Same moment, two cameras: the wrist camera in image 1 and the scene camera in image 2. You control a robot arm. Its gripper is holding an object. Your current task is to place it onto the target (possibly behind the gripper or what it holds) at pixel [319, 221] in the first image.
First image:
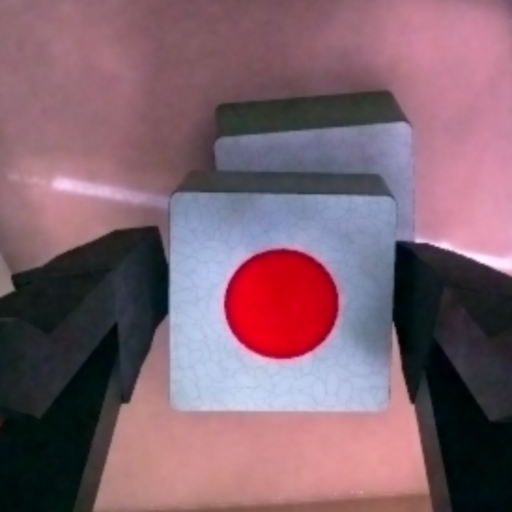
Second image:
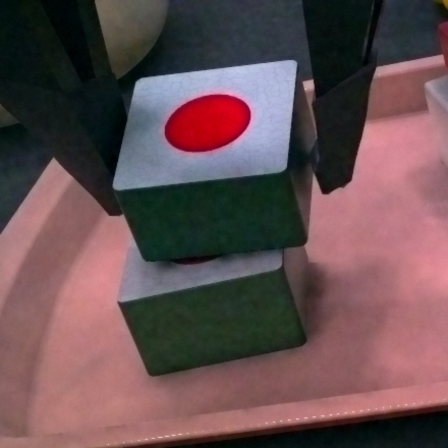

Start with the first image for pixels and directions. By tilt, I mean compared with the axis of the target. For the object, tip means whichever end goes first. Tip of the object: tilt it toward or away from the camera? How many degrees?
Toward, 12°
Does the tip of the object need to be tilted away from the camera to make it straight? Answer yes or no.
no
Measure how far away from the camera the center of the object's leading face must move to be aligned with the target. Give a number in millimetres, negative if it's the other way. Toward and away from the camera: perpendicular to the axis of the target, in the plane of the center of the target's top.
-5.9
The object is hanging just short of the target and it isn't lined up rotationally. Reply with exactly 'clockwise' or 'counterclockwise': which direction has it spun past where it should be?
clockwise
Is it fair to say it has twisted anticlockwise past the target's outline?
No
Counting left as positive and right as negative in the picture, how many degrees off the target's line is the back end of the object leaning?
2°
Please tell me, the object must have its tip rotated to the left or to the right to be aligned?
To the left.
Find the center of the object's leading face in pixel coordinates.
[282, 269]
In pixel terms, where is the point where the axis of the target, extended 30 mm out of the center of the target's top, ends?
[336, 300]
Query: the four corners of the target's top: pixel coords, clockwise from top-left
[210, 137], [414, 119], [418, 299], [230, 318]
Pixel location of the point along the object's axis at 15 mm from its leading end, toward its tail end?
[282, 293]
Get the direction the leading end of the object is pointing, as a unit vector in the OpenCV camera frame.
[-0.05, -0.15, 0.99]
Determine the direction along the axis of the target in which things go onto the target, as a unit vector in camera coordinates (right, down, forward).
[-0.11, -0.35, 0.93]
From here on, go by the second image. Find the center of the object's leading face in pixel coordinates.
[232, 197]
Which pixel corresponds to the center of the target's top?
[204, 238]
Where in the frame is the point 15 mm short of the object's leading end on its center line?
[215, 145]
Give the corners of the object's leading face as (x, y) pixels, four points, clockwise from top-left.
[163, 151], [317, 134], [308, 247], [141, 264]
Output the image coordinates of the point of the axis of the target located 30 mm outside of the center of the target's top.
[160, 118]
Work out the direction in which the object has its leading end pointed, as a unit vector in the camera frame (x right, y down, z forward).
[0.15, 0.63, 0.76]
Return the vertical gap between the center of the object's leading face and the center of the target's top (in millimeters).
5.1
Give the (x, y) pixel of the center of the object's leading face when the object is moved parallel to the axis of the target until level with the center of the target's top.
[239, 216]
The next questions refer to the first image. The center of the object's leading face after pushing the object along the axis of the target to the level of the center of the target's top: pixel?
[281, 257]
